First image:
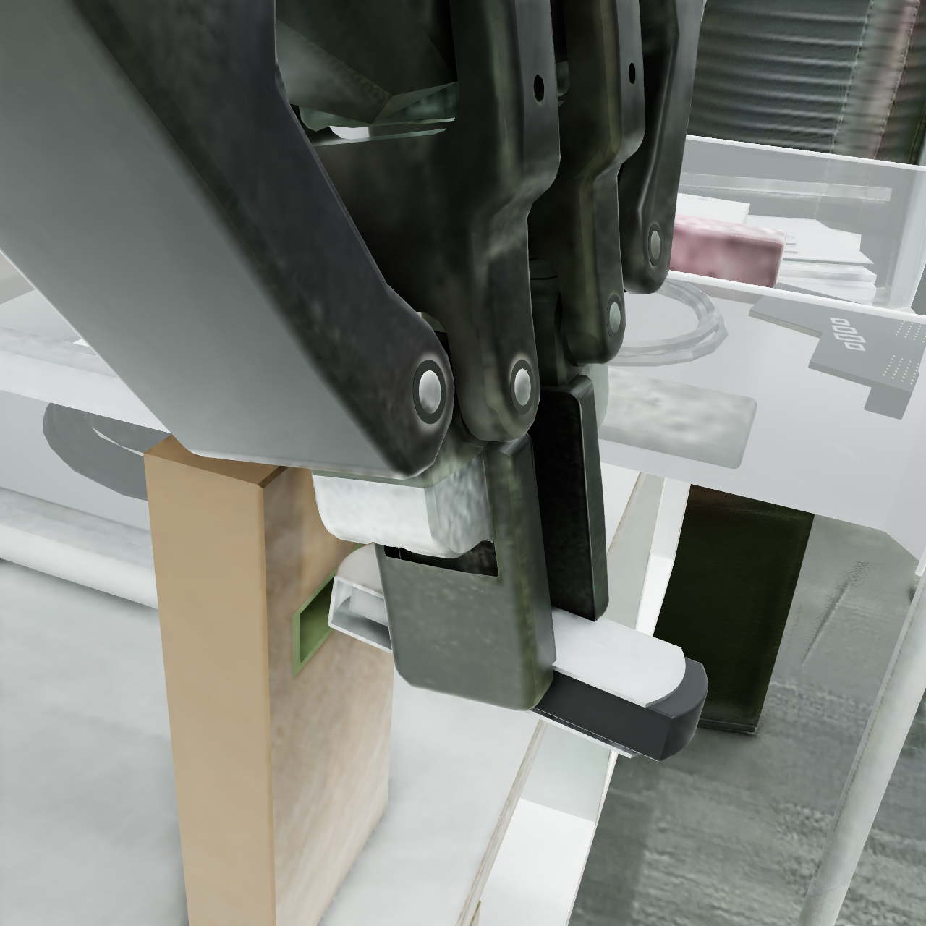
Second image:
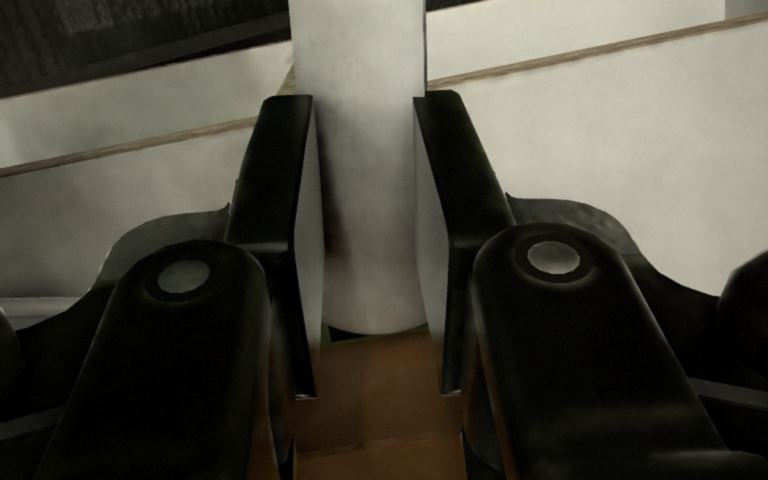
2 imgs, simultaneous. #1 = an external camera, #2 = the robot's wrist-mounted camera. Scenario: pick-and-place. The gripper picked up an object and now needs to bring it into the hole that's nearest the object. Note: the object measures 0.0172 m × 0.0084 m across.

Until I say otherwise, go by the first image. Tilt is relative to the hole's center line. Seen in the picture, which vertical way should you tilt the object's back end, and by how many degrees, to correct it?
Up, 5.3°

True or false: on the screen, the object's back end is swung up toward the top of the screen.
False

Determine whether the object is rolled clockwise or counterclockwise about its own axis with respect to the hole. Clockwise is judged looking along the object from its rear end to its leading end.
Clockwise

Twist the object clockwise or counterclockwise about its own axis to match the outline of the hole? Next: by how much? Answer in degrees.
Counterclockwise, 9.9°

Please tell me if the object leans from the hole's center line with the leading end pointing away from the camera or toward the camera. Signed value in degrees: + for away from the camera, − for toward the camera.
4.4

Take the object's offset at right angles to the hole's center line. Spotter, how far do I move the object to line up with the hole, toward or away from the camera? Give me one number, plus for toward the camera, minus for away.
-4.6 mm

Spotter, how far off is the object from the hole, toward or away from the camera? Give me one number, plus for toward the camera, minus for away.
+4.6 mm

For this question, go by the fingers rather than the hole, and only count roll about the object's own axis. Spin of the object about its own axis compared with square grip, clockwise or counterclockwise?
Clockwise
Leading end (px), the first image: [342, 571]
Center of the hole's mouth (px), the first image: [329, 605]
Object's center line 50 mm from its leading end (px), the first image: [655, 700]
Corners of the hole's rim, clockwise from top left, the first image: [356, 551], [355, 598], [300, 664], [299, 614]
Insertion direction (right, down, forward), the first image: [-0.93, -0.23, 0.28]
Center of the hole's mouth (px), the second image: [377, 320]
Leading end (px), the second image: [377, 330]
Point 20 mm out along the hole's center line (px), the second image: [357, 212]
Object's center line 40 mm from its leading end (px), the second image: [364, 74]
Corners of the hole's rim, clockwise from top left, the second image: [325, 315], [426, 298], [433, 324], [324, 343]
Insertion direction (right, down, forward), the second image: [0.16, 0.91, 0.38]
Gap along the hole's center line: 2.1 mm
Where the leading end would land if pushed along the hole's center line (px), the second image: [379, 341]
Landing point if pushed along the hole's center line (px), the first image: [329, 568]
